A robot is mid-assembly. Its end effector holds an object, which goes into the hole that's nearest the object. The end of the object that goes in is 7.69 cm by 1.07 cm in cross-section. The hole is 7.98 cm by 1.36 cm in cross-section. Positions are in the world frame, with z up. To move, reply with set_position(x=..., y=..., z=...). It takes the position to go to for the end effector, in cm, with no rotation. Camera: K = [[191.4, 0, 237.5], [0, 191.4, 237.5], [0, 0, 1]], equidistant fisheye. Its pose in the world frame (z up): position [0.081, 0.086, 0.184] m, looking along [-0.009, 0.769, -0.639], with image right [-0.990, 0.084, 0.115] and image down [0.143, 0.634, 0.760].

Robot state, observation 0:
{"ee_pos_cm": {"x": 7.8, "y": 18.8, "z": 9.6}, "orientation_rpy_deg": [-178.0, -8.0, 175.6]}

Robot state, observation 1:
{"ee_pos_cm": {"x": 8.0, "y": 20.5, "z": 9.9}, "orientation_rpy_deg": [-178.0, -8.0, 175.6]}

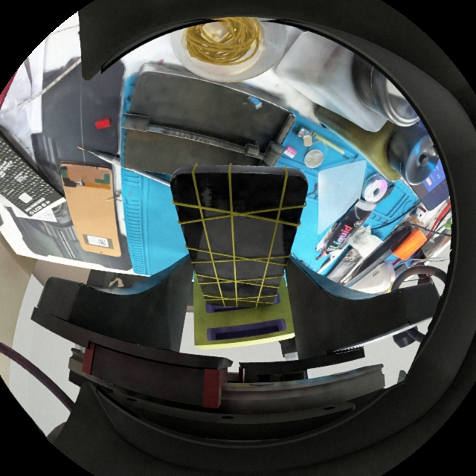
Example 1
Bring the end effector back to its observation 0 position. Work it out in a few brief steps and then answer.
Now at {"x": 8.0, "y": 20.5, "z": 9.9}
Move by {"x": -0.2, "y": -1.7, "z": -0.3}
x: 8.0 - 0.2 = 7.8
y: 20.5 - 1.7 = 18.8
z: 9.9 - 0.3 = 9.6
Answer: set_position(x=7.8, y=18.8, z=9.6)
